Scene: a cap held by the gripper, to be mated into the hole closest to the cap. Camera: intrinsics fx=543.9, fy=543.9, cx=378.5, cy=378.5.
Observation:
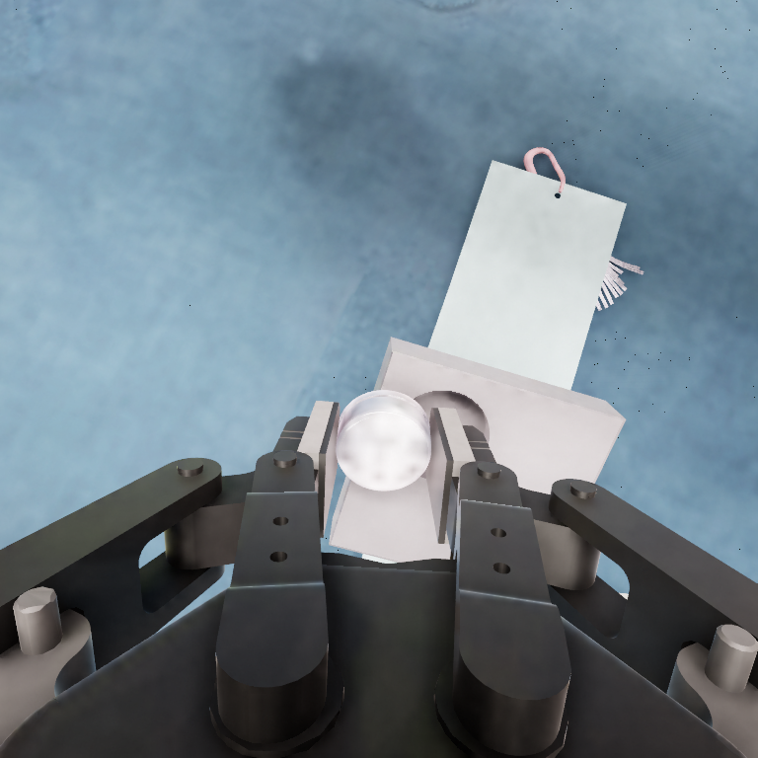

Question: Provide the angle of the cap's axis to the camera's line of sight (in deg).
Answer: 30.1°

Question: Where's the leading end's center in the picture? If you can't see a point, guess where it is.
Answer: (383, 431)

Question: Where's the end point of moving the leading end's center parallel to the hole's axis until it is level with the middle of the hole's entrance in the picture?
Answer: (383, 425)

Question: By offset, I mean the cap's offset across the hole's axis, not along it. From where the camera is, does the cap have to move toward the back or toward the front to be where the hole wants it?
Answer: back

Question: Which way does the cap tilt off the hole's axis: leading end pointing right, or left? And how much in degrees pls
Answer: Right, 1.7°

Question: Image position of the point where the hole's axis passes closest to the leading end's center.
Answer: (441, 442)

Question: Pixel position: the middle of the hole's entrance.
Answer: (440, 436)

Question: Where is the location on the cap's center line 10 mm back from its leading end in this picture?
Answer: (383, 449)

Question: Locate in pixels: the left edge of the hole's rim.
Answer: (391, 443)

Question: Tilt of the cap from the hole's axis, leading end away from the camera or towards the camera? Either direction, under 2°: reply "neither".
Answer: Towards

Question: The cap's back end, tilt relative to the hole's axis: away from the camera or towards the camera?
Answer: Away

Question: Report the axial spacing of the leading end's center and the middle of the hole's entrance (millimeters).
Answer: 4 mm

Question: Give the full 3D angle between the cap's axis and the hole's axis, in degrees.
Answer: 5.7°
